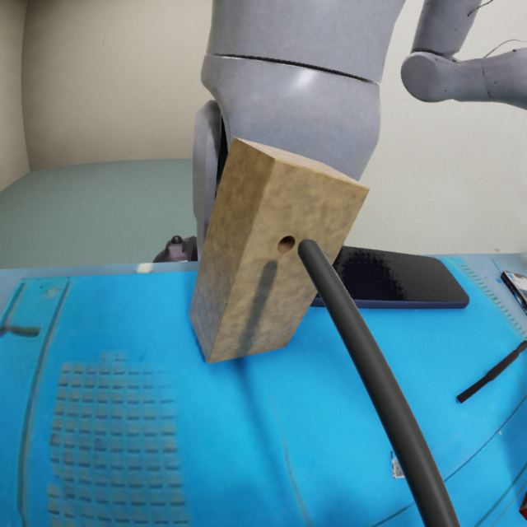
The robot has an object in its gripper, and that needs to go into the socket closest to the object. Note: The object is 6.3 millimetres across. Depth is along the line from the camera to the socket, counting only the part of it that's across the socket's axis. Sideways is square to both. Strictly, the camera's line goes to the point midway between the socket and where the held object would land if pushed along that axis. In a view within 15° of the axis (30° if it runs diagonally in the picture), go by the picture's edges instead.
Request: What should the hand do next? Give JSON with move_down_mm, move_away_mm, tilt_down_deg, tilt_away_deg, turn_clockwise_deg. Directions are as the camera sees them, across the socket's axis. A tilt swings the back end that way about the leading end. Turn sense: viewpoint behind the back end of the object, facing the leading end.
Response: {"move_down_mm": 4.4, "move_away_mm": 10.0, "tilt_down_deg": -12, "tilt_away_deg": 3, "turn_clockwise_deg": 0}
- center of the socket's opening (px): (286, 244)
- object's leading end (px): (304, 242)
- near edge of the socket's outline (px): (281, 239)
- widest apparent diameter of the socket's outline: 21 px
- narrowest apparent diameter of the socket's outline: 14 px
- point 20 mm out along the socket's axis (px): (320, 280)
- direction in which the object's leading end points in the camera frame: [-0.27, -0.70, 0.66]
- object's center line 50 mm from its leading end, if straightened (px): (437, 382)
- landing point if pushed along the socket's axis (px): (280, 220)
